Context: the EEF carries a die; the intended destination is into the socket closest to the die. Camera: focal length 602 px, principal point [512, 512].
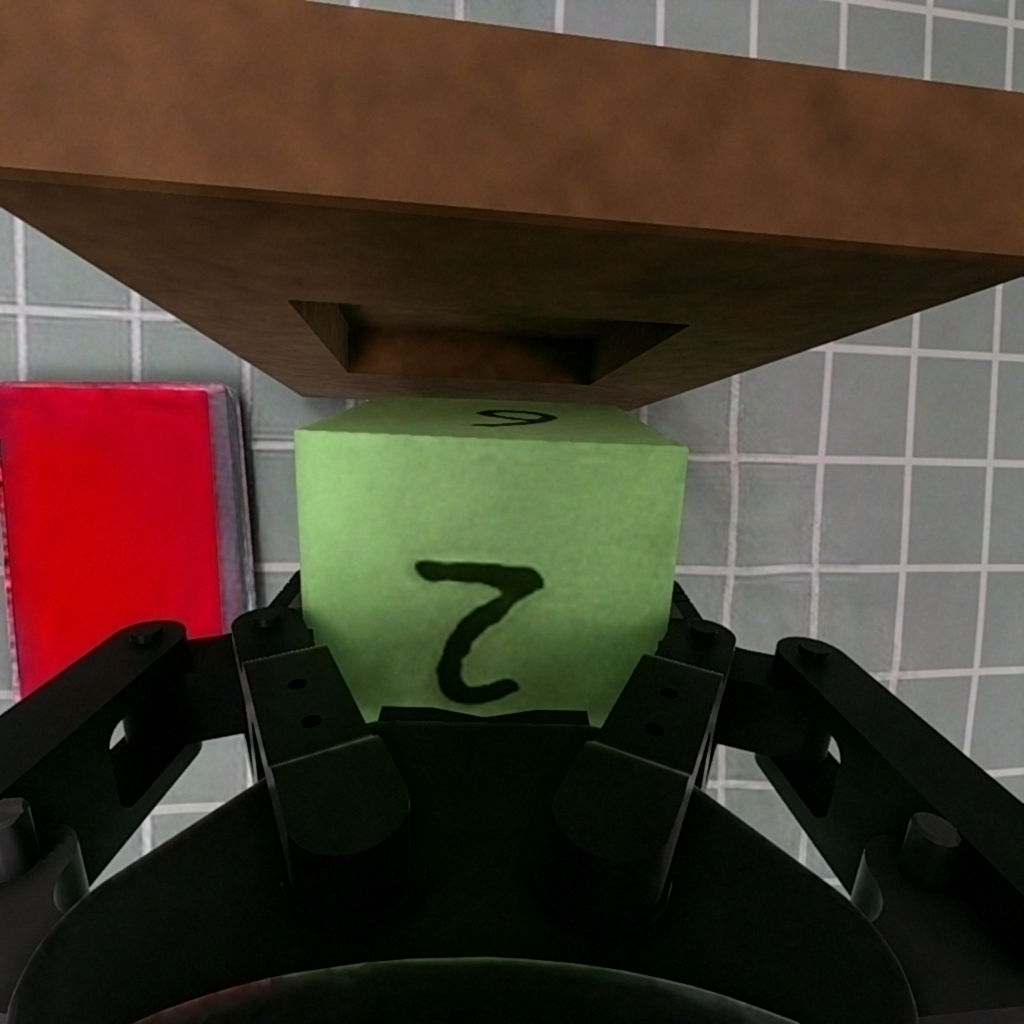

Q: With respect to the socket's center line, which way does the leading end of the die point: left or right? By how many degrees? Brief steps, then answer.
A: Leading end at [494, 414]
50 mm back along its center line: [487, 608]
If it were straight, that would be at [489, 624]
The difference has a component of 1.3 px left
At about 4.02 px/mm, that's 1.3 / 4.02 = 0.3 mm
Its rear end leans asin(0.3 / 50) = 0° that way
=> 0°
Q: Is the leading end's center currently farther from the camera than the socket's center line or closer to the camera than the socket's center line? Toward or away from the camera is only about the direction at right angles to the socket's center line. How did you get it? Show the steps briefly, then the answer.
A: Leading end at [494, 414], socket at [481, 354]
Gap along the axis ≈ 14.4 mm
Pushed straight in, it lands at [496, 352]
Its miss has a component of 2.7 px closer to the camera
Scale that way ≈ 0.89 px/mm
Offset = 2.7 / 0.89 = 3.0 mm
=> closer
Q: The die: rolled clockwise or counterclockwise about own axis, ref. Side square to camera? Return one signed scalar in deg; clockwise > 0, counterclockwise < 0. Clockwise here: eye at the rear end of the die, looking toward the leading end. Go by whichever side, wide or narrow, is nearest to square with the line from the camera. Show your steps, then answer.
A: Across its leading end, its midline runs from [342, 407] to [644, 420]
Square to the camera, that would run from [341, 407] to [644, 420]
So it's rolled about 0°
=> 0
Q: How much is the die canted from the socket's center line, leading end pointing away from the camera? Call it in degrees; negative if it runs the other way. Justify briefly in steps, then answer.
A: If it were straight, the die would be seen about 84° from end-on
It's seen about 97° from end-on
Its rear end leans 97 - 84 = 13° farther from the camera, so its leading end points closer to the camera
=> -13
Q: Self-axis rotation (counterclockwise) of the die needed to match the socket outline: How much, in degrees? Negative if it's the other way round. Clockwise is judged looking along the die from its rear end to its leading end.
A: -6
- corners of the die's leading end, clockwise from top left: [291, 429], [373, 394], [616, 404], [690, 445]
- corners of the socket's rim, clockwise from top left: [286, 298], [690, 324], [589, 385], [346, 372]
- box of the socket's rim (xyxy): [286, 298, 690, 385]
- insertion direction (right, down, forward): [0.03, -1.00, -0.05]
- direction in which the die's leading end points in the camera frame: [0.04, -0.96, -0.27]
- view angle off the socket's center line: 78°
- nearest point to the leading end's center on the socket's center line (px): [479, 415]
